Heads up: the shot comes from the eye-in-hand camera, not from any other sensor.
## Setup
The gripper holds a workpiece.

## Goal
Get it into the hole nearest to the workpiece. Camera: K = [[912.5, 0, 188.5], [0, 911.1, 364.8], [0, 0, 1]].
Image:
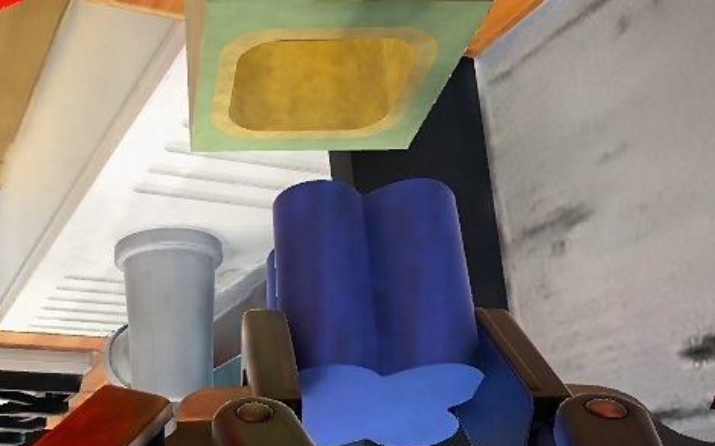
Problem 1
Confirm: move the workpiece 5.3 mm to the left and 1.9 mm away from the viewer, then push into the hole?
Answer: Not yet. Tilt the workpiece's tail end 15° away from the viewer, pivoting on its leading end. Roll it 3° clockwise, as seen from its tail end. Then make that move, and push it straight in.
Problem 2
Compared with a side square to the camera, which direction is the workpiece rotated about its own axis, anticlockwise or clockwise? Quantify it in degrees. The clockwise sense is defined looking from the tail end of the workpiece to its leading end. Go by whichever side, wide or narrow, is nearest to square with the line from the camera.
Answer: 12° clockwise
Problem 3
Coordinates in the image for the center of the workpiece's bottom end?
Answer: (355, 235)
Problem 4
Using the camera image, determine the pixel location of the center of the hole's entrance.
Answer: (317, 89)
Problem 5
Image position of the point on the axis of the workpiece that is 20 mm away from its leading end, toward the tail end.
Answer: (364, 319)
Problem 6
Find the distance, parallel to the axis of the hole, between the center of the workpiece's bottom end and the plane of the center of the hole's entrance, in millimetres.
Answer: 35.0 mm
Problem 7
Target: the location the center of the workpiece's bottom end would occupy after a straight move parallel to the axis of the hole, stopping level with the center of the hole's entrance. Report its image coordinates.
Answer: (342, 81)
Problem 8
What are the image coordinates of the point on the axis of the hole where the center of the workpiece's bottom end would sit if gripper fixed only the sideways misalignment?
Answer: (329, 241)
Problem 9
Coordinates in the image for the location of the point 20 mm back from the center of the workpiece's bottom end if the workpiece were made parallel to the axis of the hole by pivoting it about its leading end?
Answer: (363, 329)
